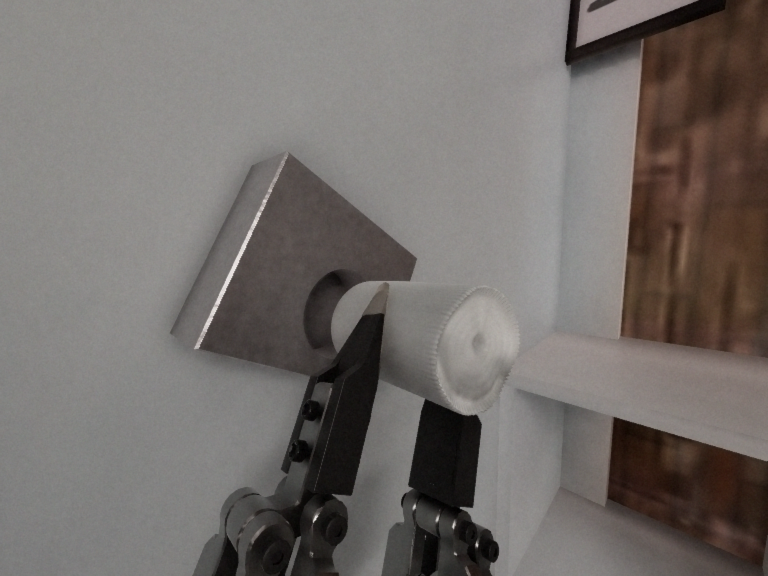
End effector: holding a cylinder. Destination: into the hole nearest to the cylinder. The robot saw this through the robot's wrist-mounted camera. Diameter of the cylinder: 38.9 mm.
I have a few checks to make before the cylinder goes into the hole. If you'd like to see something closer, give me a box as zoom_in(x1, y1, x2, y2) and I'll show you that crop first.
zoom_in(230, 180, 530, 480)
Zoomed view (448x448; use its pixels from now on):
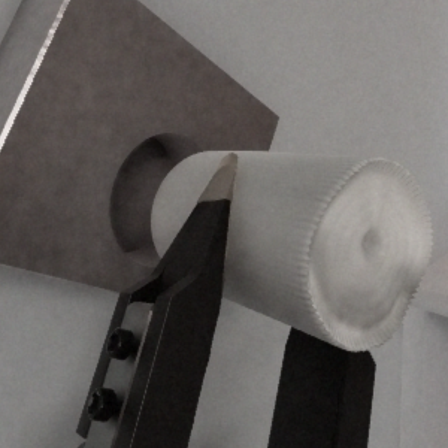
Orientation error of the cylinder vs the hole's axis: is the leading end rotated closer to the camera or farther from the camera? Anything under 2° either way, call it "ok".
farther
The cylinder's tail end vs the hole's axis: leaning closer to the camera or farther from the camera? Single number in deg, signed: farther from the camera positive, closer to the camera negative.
-13.0
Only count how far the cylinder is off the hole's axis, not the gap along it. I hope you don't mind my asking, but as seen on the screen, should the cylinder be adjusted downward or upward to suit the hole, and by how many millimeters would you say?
Upward, 2.0 mm
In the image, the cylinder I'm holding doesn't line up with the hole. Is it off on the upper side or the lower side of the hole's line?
lower
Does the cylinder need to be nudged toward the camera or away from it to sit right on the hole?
Toward it
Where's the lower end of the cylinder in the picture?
(205, 215)
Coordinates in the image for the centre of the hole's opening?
(167, 199)
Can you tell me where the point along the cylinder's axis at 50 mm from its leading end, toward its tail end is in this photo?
(328, 242)
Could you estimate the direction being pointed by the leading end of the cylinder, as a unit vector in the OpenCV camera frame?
[-0.56, -0.02, 0.83]
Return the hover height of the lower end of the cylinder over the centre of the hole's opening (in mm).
12.0 mm
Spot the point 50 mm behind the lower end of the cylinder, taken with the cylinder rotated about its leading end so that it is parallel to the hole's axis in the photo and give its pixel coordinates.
(358, 249)
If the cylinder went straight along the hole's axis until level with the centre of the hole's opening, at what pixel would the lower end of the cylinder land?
(179, 209)
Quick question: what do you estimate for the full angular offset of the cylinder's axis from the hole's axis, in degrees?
13.0°
